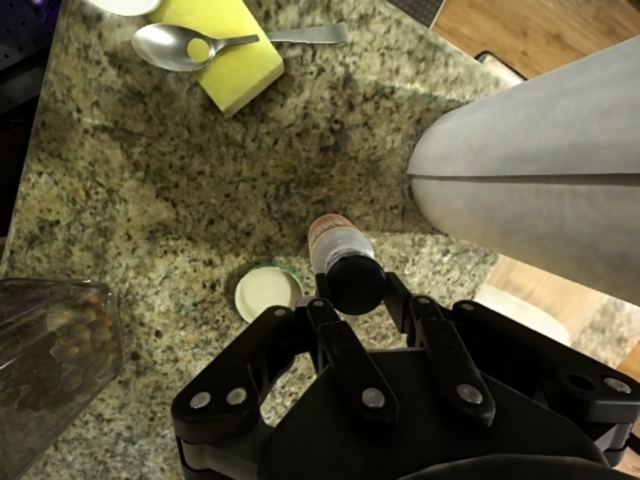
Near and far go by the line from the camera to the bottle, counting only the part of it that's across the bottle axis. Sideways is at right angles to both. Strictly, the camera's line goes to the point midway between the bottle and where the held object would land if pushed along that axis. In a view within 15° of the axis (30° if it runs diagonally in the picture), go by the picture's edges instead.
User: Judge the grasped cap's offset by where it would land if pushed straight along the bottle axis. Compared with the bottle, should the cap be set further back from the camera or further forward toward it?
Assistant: Further forward

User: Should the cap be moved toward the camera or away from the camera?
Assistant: toward the camera

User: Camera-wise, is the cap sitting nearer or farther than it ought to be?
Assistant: farther

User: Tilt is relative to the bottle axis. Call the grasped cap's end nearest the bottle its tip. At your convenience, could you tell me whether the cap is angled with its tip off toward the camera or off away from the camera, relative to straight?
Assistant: Away
